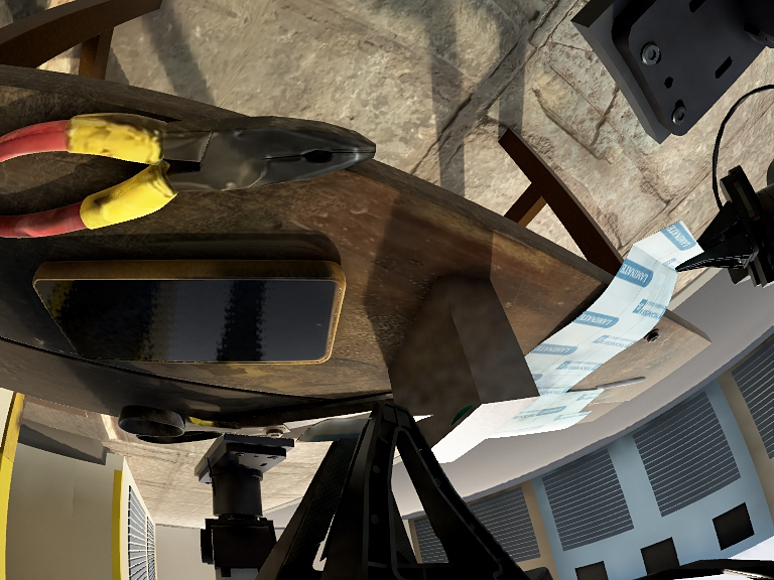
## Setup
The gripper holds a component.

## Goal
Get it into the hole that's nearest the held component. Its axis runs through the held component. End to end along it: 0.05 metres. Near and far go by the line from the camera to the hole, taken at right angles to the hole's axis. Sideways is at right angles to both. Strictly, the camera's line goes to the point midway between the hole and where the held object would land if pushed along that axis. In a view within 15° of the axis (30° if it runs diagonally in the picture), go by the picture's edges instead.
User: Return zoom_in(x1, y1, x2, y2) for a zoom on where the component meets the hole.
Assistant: zoom_in(230, 260, 550, 580)
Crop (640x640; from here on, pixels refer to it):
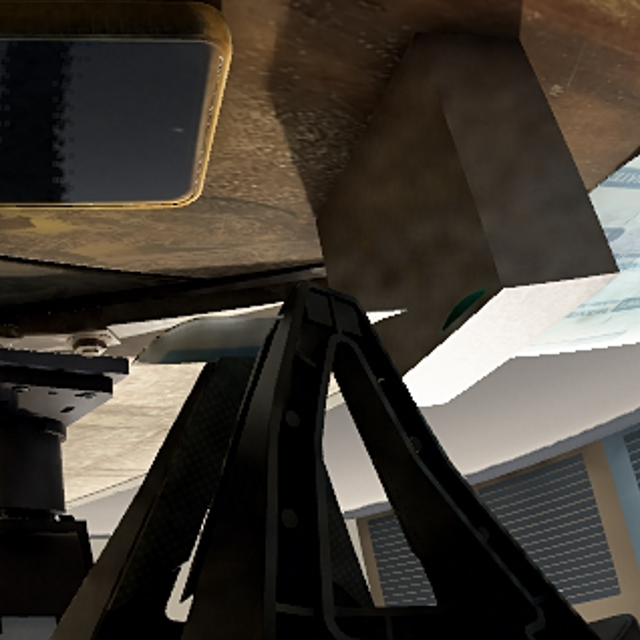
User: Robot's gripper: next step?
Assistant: Tilt the component's tail end 26.5° further from the camera, pivoting on its leading end. Move the component 3 mm toward the top of the picture and 10 mm further from the camera. Then guide it straight in.
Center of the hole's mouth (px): [461, 307]
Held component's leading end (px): [367, 329]
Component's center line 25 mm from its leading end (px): [277, 335]
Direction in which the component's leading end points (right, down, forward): [0.71, 0.21, 0.67]
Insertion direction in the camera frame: [0.95, 0.04, 0.31]
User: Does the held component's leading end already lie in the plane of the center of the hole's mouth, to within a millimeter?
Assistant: No
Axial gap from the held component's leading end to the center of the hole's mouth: 28 mm
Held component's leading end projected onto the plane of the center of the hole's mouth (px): [483, 315]
